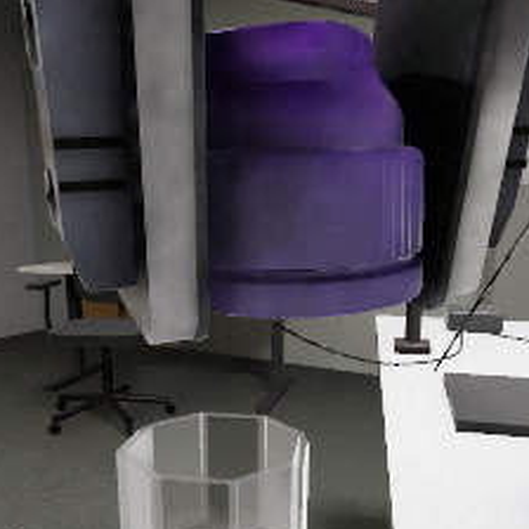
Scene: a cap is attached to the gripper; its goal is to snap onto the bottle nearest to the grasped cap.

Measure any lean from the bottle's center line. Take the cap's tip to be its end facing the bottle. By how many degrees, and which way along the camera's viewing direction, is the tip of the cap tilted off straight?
5° away from the camera
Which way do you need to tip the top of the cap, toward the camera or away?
away
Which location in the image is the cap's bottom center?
[293, 288]
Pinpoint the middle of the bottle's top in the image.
[214, 442]
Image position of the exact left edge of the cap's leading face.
[168, 293]
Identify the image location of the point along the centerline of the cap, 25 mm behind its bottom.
[289, 77]
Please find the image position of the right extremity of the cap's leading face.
[418, 283]
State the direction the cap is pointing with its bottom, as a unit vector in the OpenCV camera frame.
[0.04, 0.95, 0.32]
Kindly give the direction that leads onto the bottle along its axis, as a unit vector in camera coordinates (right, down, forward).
[0.00, 0.97, 0.23]
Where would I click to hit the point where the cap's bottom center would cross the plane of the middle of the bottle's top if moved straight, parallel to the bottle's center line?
[289, 443]
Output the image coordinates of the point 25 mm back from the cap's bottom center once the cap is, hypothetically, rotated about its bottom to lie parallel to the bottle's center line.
[297, 80]
